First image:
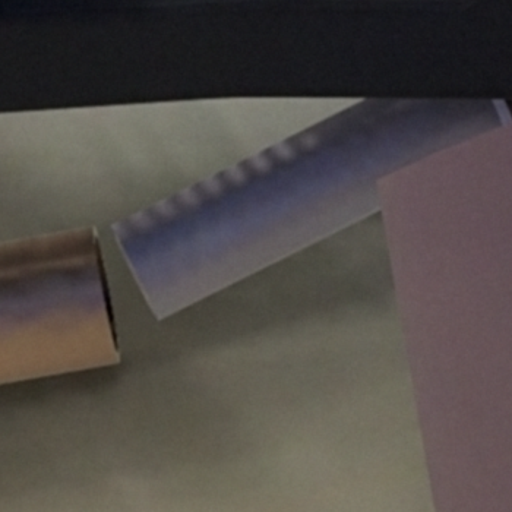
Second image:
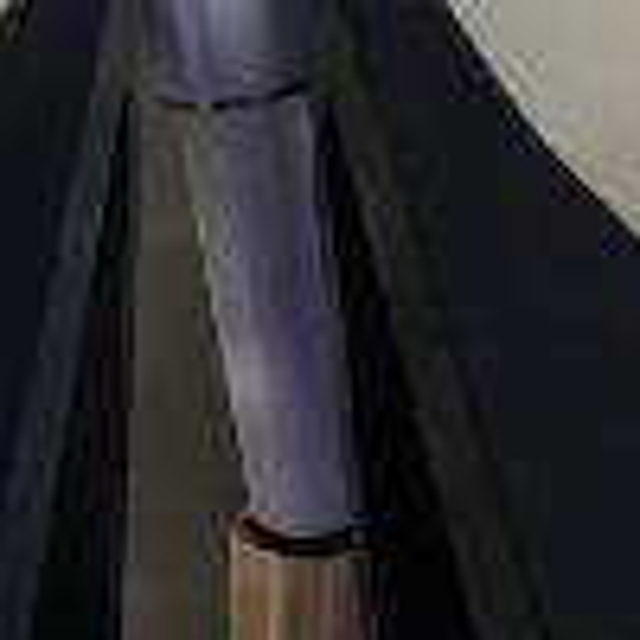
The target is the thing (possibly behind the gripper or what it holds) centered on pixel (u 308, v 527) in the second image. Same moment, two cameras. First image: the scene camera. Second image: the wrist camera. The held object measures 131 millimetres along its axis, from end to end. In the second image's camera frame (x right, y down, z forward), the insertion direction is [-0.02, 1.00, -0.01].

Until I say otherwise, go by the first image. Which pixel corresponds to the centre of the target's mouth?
(106, 294)
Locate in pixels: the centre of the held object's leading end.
(134, 273)
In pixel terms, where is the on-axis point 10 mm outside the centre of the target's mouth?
(211, 275)
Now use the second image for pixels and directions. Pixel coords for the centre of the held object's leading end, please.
(311, 500)
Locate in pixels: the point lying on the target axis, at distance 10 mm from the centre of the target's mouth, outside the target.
(311, 410)
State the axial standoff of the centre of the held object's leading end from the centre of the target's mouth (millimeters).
2.9
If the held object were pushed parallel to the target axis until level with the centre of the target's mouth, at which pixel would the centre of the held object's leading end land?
(310, 535)
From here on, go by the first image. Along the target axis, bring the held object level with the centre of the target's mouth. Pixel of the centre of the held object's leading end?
(103, 279)
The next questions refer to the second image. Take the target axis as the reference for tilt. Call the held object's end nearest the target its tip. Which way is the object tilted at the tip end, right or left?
Right
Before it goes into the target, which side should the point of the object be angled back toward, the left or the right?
It should be angled back toward the left.
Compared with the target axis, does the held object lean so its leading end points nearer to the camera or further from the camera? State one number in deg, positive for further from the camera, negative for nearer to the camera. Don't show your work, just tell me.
13
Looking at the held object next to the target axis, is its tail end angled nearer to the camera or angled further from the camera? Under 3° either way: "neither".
Nearer
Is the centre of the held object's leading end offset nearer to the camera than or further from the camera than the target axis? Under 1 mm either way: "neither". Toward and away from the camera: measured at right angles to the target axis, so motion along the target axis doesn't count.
Nearer
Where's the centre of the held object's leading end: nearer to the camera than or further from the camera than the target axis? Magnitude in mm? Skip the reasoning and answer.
1.6 mm nearer
